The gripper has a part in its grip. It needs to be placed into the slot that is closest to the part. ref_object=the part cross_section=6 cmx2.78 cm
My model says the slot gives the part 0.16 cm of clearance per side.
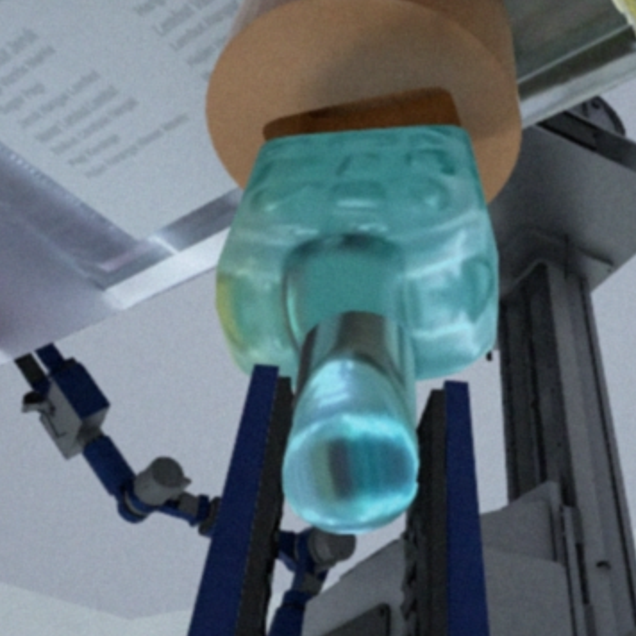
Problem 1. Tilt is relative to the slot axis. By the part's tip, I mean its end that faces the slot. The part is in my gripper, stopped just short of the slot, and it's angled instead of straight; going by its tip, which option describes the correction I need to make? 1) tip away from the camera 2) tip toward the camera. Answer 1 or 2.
2
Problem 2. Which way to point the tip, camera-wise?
Toward the camera.
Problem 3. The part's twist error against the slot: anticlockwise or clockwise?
The twist error is clockwise.
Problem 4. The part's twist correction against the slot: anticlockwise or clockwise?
The twist correction is anticlockwise.
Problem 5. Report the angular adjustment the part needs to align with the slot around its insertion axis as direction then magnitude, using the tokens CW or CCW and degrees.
CCW 12
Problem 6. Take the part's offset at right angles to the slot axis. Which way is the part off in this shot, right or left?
It's off to the right.
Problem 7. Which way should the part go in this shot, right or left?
It should go left.
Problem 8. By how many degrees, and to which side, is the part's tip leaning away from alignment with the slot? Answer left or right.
2 degrees, left
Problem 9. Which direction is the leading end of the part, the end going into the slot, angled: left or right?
left
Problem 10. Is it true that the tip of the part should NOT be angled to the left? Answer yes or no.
yes
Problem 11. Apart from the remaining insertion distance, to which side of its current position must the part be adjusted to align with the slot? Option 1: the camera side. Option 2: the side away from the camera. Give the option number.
2
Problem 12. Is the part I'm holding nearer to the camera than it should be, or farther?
It's nearer than it should be.
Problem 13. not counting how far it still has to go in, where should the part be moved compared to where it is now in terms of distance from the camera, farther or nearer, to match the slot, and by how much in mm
farther, 8.9 mm
